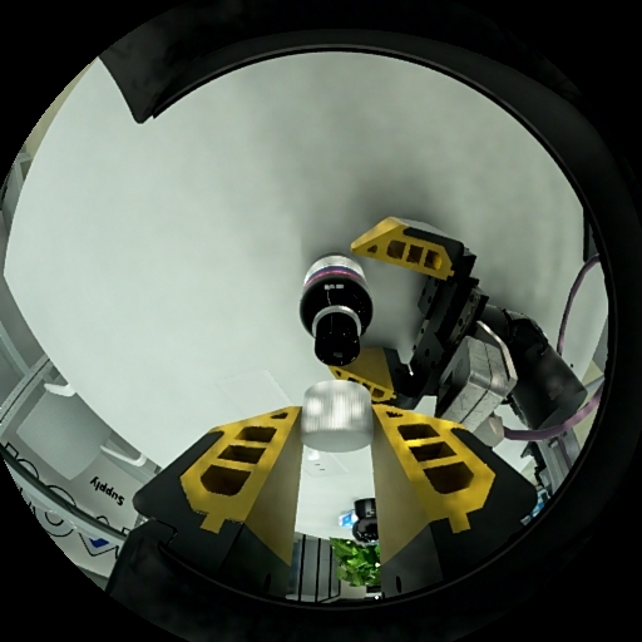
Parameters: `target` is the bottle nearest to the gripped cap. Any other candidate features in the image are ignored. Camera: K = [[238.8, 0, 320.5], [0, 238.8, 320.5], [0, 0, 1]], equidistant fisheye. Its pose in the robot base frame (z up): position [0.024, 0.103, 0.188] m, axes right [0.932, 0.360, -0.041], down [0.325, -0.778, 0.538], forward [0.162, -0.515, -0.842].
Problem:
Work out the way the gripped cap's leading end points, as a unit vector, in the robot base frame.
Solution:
[-0.05, 0.14, -0.99]

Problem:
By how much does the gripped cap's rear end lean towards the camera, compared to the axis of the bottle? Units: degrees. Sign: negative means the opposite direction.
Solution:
-8

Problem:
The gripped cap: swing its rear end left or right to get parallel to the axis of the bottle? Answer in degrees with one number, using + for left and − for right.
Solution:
-1

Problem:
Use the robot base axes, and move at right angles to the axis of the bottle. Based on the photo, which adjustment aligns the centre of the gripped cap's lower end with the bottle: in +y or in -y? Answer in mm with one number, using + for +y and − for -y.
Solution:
0.6

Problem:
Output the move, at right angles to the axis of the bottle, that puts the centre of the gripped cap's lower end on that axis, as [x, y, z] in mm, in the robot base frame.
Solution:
[0.0, 0.6, 0.0]

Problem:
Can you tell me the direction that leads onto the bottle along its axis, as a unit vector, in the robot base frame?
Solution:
[0.00, 0.00, -1.00]
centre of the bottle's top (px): (337, 350)
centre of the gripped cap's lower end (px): (337, 398)
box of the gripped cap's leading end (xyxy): [303, 379, 370, 413]
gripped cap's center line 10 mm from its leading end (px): (337, 420)
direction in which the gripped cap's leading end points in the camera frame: [0.05, -0.66, 0.75]
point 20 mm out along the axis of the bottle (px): (337, 378)
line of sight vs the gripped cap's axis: 60°
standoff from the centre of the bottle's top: 30.9 mm
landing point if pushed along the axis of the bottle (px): (336, 350)
